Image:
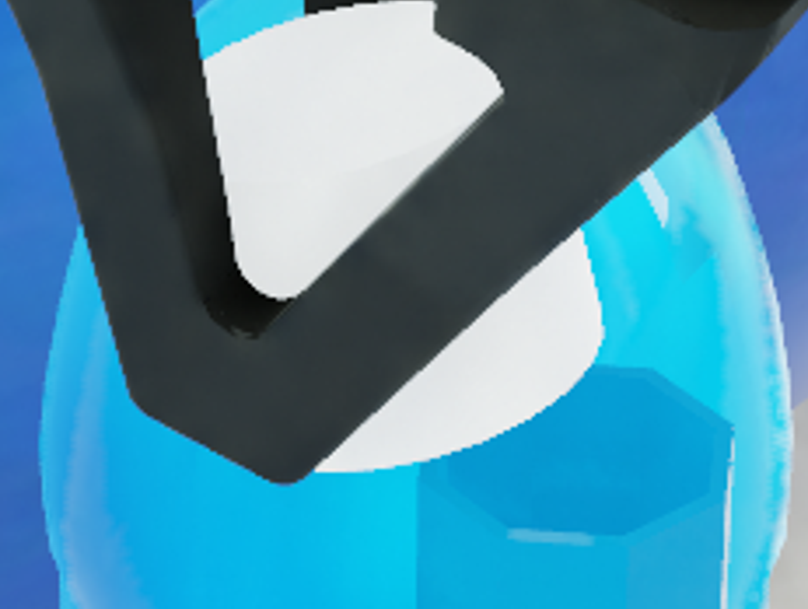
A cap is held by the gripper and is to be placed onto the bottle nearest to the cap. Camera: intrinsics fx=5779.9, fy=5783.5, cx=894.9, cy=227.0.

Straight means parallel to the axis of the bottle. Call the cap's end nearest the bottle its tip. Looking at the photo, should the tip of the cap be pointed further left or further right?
It should be pointed further left.

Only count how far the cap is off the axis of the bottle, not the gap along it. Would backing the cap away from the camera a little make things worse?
Yes

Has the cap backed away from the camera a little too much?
Yes

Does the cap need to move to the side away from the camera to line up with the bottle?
No

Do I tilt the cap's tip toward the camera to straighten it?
No.

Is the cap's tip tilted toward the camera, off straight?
Yes.

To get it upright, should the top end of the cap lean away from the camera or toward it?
toward

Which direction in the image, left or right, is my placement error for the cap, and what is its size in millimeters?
Left, 13.2 mm
